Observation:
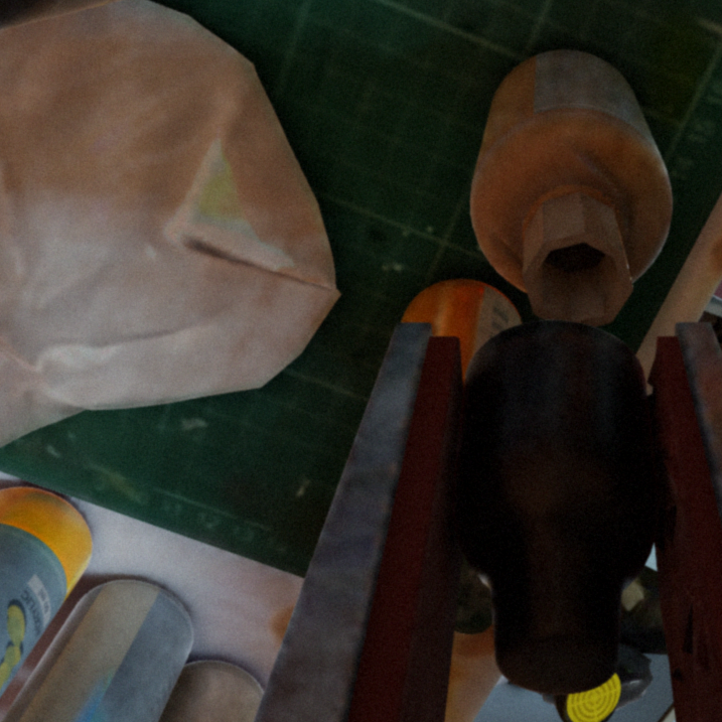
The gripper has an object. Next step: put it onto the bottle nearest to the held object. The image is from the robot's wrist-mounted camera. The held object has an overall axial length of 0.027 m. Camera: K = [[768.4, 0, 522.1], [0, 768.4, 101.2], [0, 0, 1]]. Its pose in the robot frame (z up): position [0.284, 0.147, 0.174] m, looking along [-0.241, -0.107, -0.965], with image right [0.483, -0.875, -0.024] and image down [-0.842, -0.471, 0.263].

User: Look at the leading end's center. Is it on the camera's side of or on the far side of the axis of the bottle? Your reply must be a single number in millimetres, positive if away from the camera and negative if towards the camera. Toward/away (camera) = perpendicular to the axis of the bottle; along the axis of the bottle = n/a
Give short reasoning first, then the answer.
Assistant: Leading end at (554,381), bottle at (577,283)
Gap along the axis ≈ 21.1 mm
Pushed straight on, it lands at (552,285)
Its miss has a component of 0.9 px away from the camera
Scale that way ≈ 6.71 px/mm
Offset = 0.9 / 6.71 = 0.1 mm
So: 0.1
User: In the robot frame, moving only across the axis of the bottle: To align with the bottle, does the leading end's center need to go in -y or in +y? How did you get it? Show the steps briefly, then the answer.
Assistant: Move right ≈ 3.5 mm, along [0.54, -0.84, 0.00]
Move away from the camera ≈ -0.1 mm, along [-0.84, -0.54, 0.00]
y: 3.5 × -0.84 + -0.1 × -0.54 = -2.9 mm
So: -y
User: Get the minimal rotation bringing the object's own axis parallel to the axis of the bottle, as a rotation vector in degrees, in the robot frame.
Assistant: [-7, 14, 0]
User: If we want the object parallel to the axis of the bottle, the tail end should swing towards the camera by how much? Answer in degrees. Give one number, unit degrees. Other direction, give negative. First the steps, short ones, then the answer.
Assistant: Leading end at (554,381)
20 mm back along its center line: (555,573)
If it were straight, that would be at (558,529)
The difference has a component of 49.9 px away from the camera
At about 9.63 px/mm, that's 49.9 / 9.63 = 5.2 mm
Its tail end leans asin(5.2 / 20) = 15° that way, so its leading end points towards the camera
So: 15
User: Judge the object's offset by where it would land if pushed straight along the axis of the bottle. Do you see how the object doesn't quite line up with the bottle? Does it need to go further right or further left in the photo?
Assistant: It needs to go further right.
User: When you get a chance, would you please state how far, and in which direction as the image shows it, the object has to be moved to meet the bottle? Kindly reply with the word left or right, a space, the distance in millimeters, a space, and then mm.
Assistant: right 3.5 mm
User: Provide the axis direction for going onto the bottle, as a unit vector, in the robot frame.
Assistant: [0.00, 0.00, -1.00]
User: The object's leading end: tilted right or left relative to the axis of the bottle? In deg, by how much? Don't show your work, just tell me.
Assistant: 2 deg right
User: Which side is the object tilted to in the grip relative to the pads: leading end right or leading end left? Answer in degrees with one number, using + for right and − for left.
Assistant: 0
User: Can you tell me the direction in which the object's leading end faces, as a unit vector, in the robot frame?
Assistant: [0.23, 0.12, -0.97]
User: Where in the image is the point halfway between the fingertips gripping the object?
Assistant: (553,412)
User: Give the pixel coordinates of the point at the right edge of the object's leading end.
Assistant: (645,379)
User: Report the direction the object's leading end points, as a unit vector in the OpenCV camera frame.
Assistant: [0.03, -0.50, 0.86]
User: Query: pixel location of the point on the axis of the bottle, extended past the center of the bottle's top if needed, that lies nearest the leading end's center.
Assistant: (586,379)
